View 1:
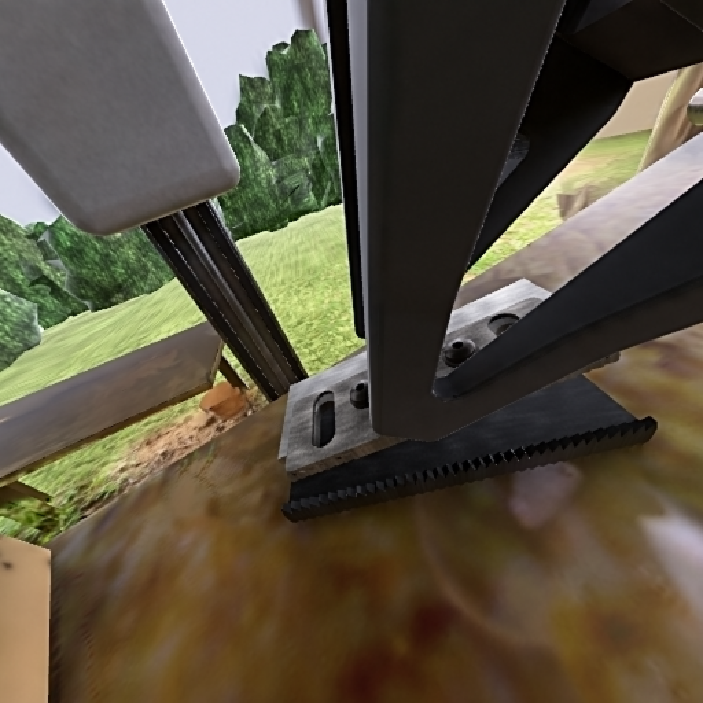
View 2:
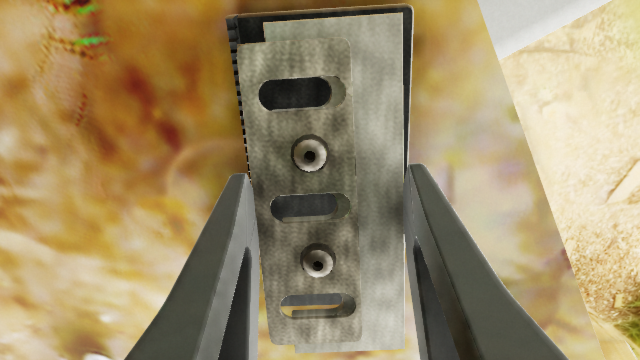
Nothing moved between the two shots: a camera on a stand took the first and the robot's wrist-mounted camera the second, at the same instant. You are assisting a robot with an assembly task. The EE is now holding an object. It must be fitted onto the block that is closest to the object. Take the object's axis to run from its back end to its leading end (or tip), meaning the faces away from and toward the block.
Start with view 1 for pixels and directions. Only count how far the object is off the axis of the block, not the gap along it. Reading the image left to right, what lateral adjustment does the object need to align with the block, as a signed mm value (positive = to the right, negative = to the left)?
+2 mm

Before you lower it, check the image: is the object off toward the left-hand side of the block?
Yes

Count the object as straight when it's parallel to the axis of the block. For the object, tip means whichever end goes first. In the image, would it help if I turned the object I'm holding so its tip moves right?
No
